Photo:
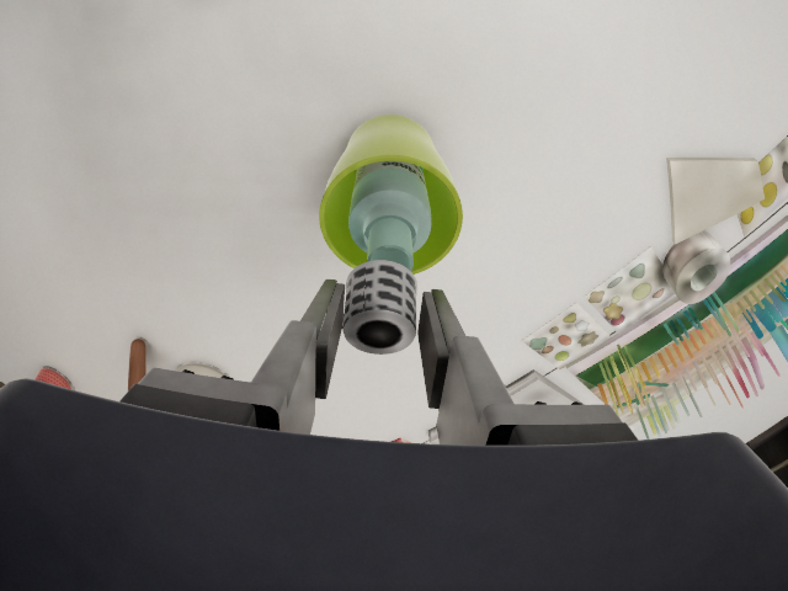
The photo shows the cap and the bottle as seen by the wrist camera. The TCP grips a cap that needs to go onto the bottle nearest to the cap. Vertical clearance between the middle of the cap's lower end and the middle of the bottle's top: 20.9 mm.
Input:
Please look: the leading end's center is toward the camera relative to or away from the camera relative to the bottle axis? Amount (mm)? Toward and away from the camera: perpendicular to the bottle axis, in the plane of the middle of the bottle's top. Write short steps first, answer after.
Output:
Leading end at (381, 286), bottle at (390, 264)
Gap along the axis ≈ 20.9 mm
Pushed straight on, it lands at (382, 254)
Its miss has a component of 9.3 px toward the camera
Scale that way ≈ 1.88 px/mm
Offset = 9.3 / 1.88 = 4.9 mm
Answer: Toward, 4.9 mm

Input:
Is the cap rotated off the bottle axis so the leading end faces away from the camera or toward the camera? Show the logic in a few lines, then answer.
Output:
If it were straight, the cap would be seen about 41° from end-on
It's seen about 45° from end-on
Its back end leans 45 - 41 = 4° away from the camera, so its leading end points toward the camera
Answer: Toward

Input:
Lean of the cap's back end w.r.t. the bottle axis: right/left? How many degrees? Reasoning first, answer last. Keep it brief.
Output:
Leading end at (381, 286)
20 mm back along its center line: (379, 327)
If it were straight, that would be at (380, 324)
The difference has a component of 1.0 px left
At about 2.88 px/mm, that's 1.0 / 2.88 = 0.3 mm
Its back end leans asin(0.3 / 20) = 1° that way, so its leading end points right
Answer: Left, 1°

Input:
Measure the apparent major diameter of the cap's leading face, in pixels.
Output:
72 px

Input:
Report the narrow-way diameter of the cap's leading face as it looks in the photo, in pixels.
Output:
50 px

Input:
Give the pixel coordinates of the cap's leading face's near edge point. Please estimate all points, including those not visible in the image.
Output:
(381, 260)

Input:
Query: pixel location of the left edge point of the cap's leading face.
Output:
(345, 285)

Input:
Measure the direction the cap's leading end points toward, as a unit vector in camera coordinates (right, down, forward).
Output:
[0.02, -0.72, 0.69]
